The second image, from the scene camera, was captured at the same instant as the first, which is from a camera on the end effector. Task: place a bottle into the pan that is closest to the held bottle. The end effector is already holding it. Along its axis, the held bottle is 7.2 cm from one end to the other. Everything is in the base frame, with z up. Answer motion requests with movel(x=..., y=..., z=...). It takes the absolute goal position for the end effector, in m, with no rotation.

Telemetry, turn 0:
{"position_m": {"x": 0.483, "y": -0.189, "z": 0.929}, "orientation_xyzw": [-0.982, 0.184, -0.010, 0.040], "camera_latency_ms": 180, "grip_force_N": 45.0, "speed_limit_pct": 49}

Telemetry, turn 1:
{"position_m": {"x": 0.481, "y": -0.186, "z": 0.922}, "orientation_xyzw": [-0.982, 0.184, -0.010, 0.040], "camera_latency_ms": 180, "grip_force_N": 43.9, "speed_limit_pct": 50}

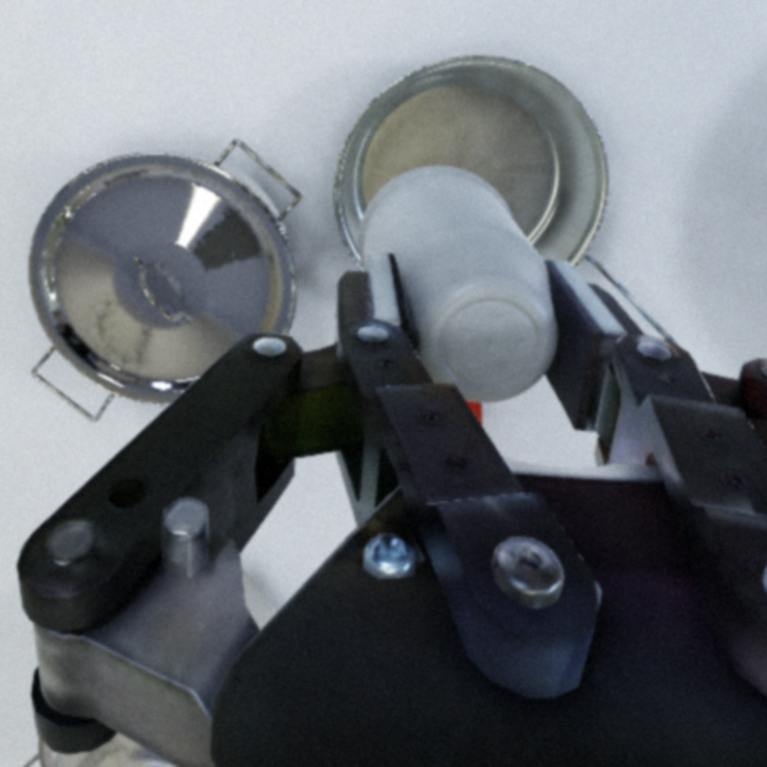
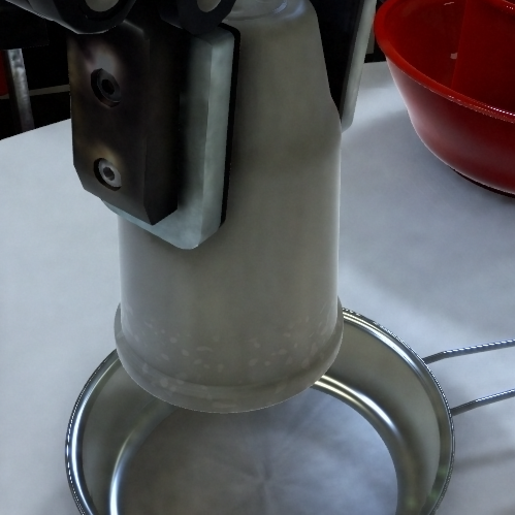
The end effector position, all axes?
{"x": 0.481, "y": -0.186, "z": 0.922}
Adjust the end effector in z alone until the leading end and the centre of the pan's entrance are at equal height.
movel(x=0.481, y=-0.186, z=0.873)
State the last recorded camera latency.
180 ms
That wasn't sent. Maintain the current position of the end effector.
movel(x=0.481, y=-0.186, z=0.922)
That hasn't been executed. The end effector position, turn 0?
{"x": 0.483, "y": -0.189, "z": 0.929}
